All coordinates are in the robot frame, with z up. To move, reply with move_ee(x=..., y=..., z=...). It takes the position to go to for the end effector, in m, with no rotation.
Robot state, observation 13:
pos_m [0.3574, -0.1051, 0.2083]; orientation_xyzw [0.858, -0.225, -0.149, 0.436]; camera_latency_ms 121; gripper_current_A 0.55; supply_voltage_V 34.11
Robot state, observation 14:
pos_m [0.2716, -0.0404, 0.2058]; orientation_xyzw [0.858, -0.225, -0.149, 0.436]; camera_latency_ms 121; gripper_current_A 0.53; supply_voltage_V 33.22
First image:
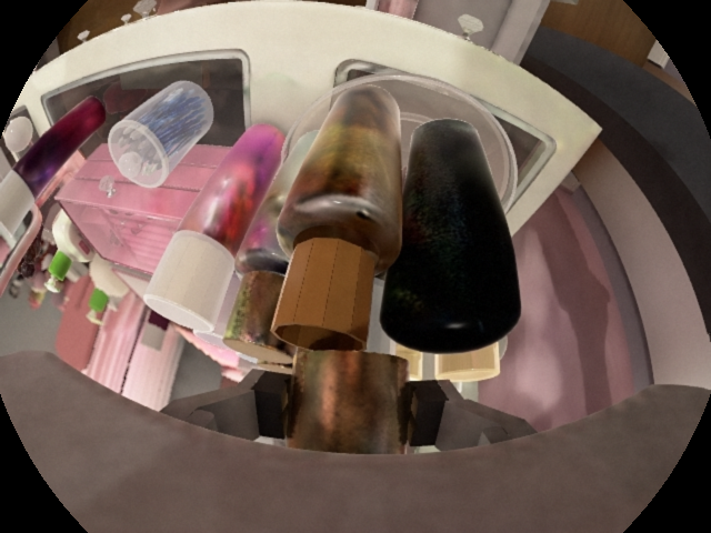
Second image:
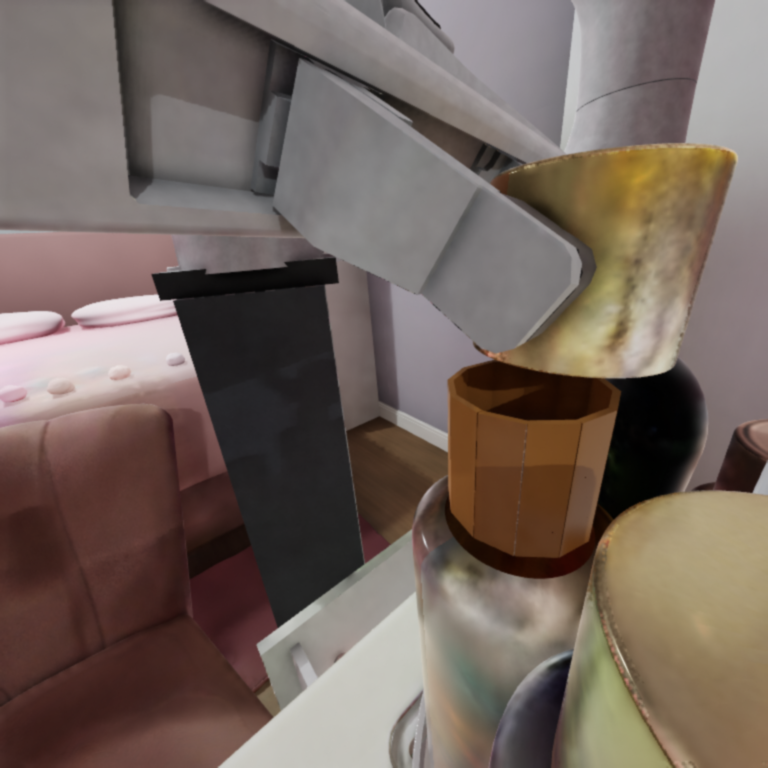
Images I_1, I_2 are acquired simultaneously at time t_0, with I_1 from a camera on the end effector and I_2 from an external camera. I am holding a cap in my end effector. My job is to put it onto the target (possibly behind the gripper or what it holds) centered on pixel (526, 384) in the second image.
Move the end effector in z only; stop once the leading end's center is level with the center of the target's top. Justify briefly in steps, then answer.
Now at [0.2716, -0.0404, 0.2058]
Move by [0.0000, 0.0000, -0.0052]
x: 0.2716 + 0.0000 = 0.2716
y: -0.0404 + 0.0000 = -0.0404
z: 0.2058 - 0.0052 = 0.2006
So: move_ee(x=0.2716, y=-0.0404, z=0.2006)
